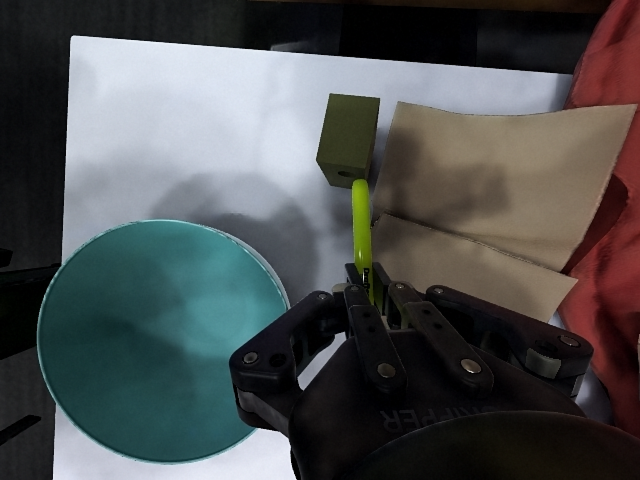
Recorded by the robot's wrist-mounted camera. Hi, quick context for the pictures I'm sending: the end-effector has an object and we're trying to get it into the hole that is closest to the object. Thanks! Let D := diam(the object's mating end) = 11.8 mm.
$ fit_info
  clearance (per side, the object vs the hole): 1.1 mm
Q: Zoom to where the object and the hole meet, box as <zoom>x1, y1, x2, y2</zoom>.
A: <zoom>310, 150, 410, 250</zoom>
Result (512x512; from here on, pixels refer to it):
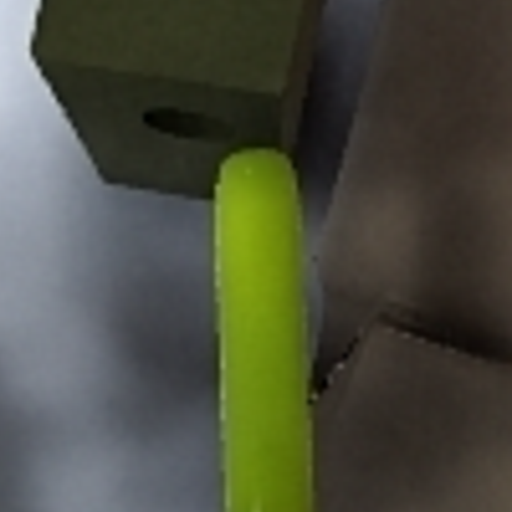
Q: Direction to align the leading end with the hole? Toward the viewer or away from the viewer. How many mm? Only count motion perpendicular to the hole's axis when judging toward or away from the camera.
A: Hard to tell from this view: probably between 1 mm toward and 10 mm away. I'd look again from closer, or from another side.
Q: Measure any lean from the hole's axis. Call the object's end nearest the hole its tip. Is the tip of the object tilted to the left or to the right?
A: The tip is tilted to the left.
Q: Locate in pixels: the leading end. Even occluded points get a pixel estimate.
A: (254, 154)
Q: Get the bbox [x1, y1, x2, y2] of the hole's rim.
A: [141, 109, 237, 141]
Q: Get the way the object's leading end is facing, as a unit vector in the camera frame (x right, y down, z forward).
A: [-0.05, -1.00, 0.00]
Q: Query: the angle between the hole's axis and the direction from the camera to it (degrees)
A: 74.7°
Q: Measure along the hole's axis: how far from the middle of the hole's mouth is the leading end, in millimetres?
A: 4 mm
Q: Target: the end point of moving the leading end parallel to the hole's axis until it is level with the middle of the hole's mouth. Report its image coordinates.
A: (260, 129)
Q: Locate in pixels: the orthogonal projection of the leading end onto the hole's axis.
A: (183, 150)
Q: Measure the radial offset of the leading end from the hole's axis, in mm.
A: 11 mm
